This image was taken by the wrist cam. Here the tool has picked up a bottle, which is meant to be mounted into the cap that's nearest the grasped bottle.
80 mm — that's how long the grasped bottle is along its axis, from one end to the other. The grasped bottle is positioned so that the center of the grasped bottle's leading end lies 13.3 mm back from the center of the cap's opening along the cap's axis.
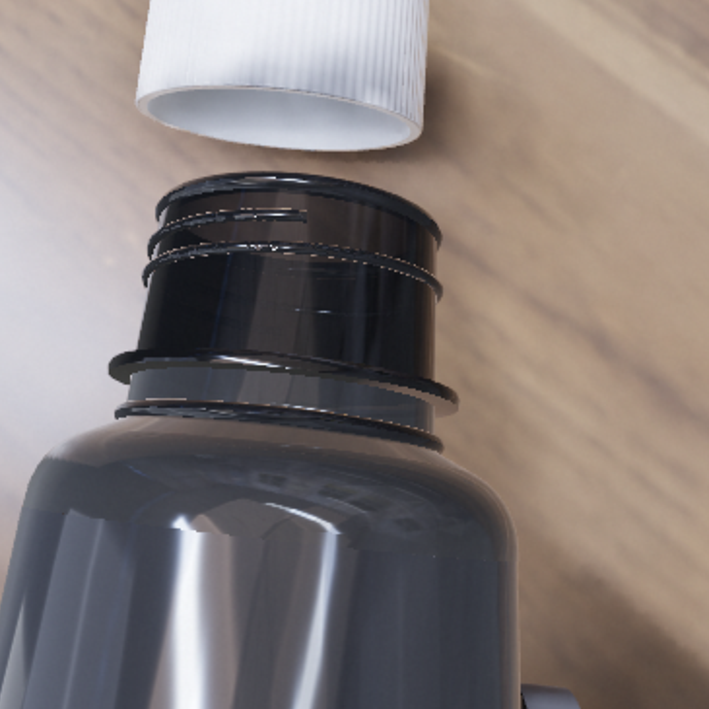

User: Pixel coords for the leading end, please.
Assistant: (298, 223)
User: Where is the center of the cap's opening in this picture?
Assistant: (278, 122)
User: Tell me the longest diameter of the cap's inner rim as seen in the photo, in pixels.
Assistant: 264 px
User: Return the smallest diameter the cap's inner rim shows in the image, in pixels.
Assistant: 56 px
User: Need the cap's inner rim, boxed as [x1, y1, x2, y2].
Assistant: [148, 87, 411, 149]
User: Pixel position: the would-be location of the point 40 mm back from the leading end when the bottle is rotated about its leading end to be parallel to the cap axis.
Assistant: (262, 611)
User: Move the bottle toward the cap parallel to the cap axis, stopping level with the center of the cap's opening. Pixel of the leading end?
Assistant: (308, 111)
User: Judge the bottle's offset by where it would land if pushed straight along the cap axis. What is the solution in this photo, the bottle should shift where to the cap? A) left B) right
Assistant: A
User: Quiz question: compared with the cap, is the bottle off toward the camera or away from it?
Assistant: Toward it
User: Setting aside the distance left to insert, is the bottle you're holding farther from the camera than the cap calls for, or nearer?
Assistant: Nearer
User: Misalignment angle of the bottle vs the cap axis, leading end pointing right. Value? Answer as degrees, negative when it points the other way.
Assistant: 0
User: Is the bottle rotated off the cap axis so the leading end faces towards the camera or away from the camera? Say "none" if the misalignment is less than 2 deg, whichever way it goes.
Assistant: away
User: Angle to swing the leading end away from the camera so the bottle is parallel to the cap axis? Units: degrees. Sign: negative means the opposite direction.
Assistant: -14
